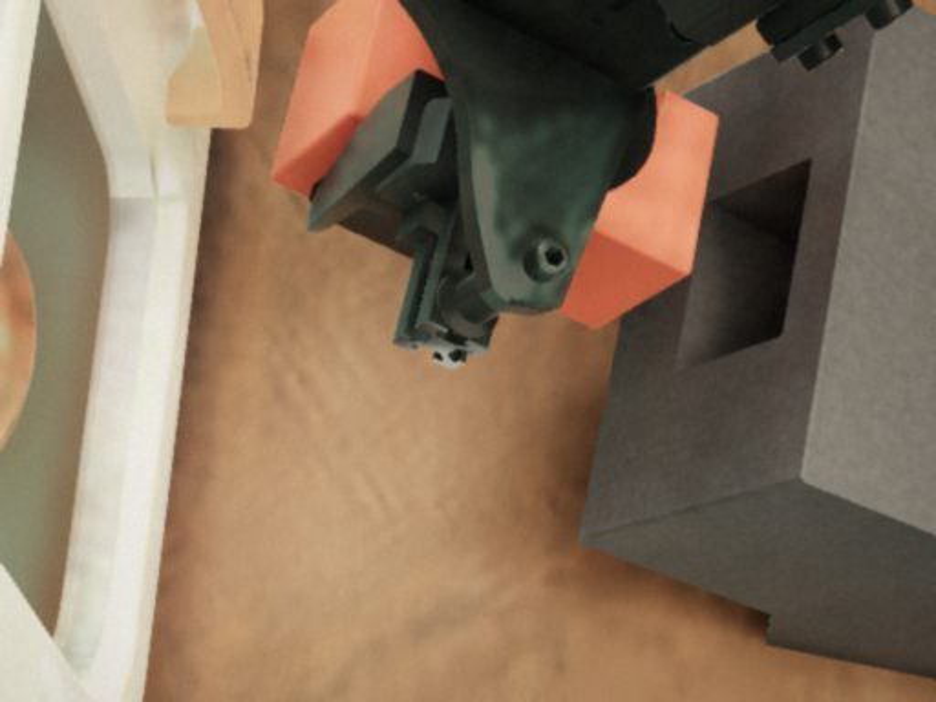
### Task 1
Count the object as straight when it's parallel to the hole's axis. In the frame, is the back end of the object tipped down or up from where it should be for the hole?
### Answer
up
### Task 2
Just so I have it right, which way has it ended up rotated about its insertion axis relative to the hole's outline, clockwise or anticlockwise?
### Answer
Anticlockwise
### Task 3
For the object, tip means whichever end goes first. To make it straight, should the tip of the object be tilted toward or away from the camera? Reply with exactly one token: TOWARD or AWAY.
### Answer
AWAY
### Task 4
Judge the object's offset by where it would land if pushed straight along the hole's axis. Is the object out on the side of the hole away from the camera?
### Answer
Yes
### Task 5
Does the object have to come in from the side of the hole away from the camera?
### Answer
Yes
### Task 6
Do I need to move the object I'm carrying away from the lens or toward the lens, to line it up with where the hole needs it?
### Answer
I need to move it toward the lens.
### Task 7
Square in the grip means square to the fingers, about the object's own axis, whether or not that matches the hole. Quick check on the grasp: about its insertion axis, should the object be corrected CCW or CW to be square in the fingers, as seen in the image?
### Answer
CW
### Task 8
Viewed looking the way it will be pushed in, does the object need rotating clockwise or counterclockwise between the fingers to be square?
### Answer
clockwise
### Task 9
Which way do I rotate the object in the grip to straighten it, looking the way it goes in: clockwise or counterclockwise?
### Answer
clockwise
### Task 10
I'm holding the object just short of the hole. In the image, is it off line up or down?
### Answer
up
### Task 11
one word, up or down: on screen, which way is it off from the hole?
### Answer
up
